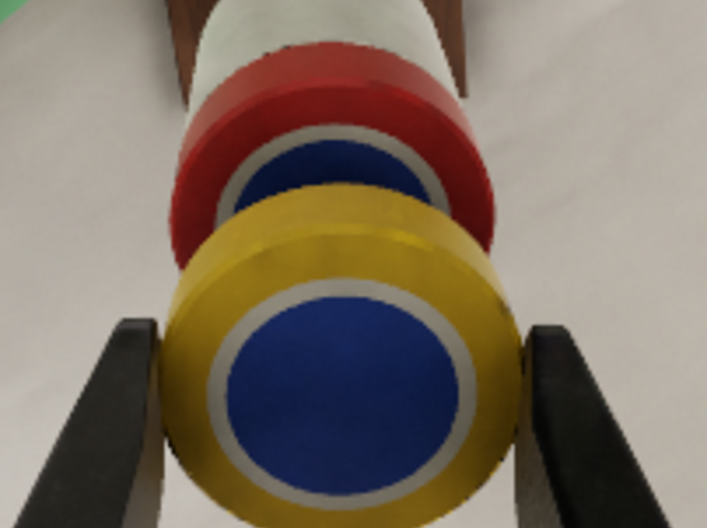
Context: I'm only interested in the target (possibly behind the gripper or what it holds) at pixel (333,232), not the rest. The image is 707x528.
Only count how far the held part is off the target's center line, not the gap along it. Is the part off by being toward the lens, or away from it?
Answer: Away from the lens, 7.7 mm.

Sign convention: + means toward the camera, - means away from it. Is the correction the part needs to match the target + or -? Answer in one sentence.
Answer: The correction is +.

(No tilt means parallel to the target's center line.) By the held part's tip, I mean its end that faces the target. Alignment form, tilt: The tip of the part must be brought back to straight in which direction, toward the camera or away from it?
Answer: The tip must be brought back 7° toward the camera.

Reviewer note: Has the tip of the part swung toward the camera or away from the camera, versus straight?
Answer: The tip has swung 7° away from the camera.

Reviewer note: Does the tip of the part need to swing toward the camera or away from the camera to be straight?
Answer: The tip needs to swing 7° toward the camera.
